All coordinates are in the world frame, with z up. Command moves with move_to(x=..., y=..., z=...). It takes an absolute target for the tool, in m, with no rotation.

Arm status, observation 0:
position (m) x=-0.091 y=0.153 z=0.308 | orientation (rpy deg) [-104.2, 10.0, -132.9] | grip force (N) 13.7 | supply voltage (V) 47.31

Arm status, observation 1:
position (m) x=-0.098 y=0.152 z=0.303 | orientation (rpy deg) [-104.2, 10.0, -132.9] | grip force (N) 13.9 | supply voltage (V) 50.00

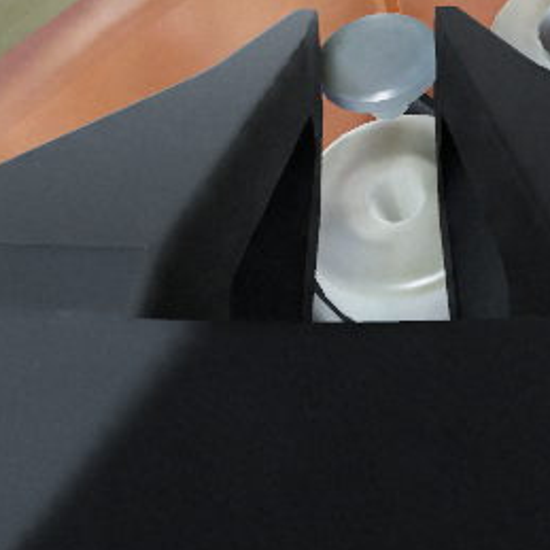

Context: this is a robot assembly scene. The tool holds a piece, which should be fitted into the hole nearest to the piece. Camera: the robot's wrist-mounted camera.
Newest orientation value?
[-104.2, 10.0, -132.9]

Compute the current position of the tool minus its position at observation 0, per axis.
x=-0.007 y=-0.001 z=-0.005

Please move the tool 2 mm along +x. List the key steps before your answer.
Now at x=-0.098 y=0.152 z=0.303
Move by x=0.002 y=0.000 z=0.000
x: -0.098 + 0.002 = -0.096
y: 0.152 + 0.000 = 0.152
z: 0.303 + 0.000 = 0.303
Answer: move_to(x=-0.096, y=0.152, z=0.303)

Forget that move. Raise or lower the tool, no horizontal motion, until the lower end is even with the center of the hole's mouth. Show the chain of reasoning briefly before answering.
Now at x=-0.098 y=0.152 z=0.303
Move by x=0.000 y=0.000 z=-0.026
x: -0.098 + 0.000 = -0.098
y: 0.152 + 0.000 = 0.152
z: 0.303 - 0.026 = 0.277
Answer: move_to(x=-0.098, y=0.152, z=0.277)
